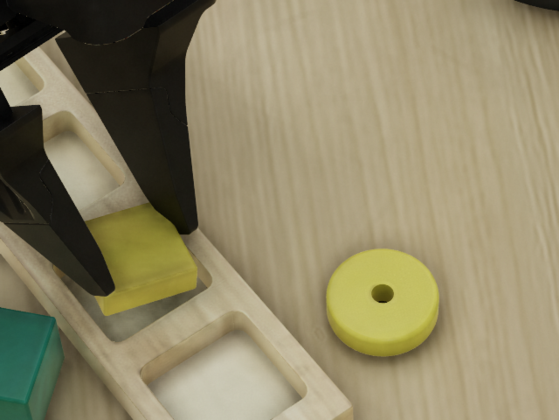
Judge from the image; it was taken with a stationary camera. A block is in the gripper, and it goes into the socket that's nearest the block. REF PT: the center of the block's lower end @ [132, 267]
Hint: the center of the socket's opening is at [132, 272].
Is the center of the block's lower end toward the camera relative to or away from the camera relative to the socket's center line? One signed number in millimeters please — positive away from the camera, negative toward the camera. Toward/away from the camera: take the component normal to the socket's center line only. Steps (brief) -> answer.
Lower end at [132, 267], socket at [132, 272]
Gap along the axis ≈ 3.6 mm
Pushed straight in, it lands at [133, 273]
Its miss has a component of 1.5 px toward the camera
Scale that way ≈ 2.58 px/mm
Offset = 1.5 / 2.58 = 0.6 mm
Answer: -0.6
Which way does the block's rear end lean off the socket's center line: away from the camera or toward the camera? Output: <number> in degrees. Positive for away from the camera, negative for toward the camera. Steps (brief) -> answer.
Lower end at [132, 267]
10 mm back along its center line: [133, 247]
If it were straight, that would be at [129, 250]
The difference has a component of 2.1 px away from the camera
At about 2.6 px/mm, that's 2.1 / 2.6 = 0.8 mm
Its rear end leans asin(0.8 / 10) = 5° that way, so its lower end points toward the camera
Answer: 5
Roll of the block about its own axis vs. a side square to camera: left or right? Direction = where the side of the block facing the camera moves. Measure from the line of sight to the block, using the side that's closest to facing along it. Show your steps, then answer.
Across its lower end, its midline runs from [86, 281] to [178, 253]
Square to the camera, that would run from [83, 266] to [182, 268]
So it's rolled about 23° right
Answer: right
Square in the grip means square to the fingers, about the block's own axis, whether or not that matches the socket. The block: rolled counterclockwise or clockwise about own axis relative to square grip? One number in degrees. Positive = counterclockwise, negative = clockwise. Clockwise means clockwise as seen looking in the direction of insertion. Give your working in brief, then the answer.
Across its lower end, its midline runs from [86, 281] to [178, 253]
Square in the fingers, that would run from [96, 294] to [167, 241]
So it's rolled about 22° clockwise
Answer: -22
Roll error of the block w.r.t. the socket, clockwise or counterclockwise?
clockwise
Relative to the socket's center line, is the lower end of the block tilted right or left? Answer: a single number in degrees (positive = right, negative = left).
-7
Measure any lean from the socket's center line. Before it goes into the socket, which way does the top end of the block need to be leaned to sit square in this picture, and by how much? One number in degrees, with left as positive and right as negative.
7°
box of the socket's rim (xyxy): [47, 202, 217, 346]
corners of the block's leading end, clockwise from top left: [68, 246], [159, 219], [197, 289], [104, 318]
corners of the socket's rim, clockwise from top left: [47, 263], [149, 202], [217, 282], [114, 346]
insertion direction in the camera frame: [0.03, 0.57, 0.82]
